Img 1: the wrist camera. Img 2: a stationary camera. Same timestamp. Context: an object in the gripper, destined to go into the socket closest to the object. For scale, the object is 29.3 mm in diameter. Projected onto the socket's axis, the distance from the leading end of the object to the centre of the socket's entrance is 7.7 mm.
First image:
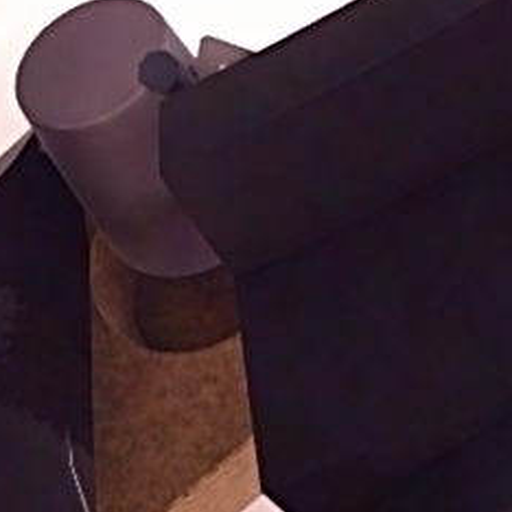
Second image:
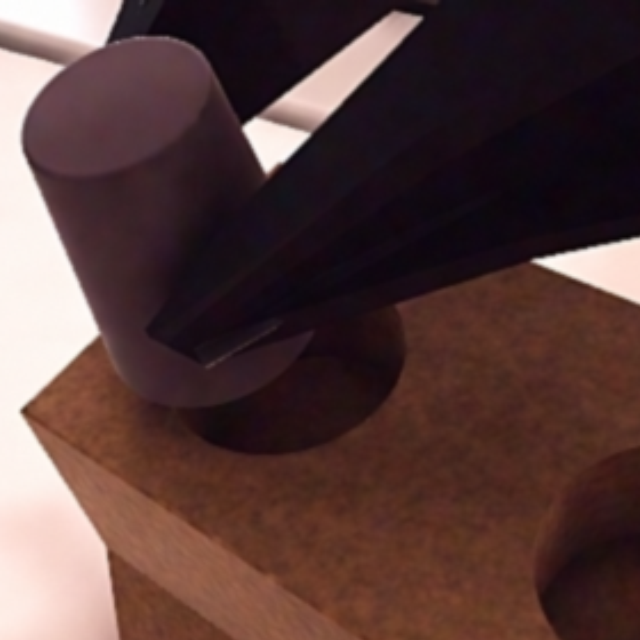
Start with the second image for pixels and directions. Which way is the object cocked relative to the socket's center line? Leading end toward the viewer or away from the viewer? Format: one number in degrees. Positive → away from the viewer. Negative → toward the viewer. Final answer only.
+2
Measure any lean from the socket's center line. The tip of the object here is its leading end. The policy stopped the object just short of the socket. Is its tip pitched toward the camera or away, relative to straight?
Its tip is pitched away from the camera.
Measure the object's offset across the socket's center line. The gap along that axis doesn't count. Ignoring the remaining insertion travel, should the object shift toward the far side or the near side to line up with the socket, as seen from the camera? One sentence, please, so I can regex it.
It should shift toward the near side.
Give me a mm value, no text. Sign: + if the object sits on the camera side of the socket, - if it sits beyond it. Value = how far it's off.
-3
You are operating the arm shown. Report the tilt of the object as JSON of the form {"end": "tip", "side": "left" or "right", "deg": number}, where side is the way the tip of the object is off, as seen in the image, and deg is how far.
{"end": "tip", "side": "right", "deg": 4}
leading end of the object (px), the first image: (185, 191)
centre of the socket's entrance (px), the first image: (182, 254)
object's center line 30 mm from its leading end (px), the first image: (103, 79)
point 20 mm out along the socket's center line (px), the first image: (137, 205)
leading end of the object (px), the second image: (212, 315)
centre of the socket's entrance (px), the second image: (282, 354)
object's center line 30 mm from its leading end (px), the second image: (130, 138)
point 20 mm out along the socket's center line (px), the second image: (252, 245)
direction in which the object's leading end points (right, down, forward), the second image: [0.28, 0.49, 0.82]
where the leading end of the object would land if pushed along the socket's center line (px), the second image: (225, 353)
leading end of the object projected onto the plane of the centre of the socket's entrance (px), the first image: (199, 210)
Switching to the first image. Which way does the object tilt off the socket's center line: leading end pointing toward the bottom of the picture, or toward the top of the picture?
down
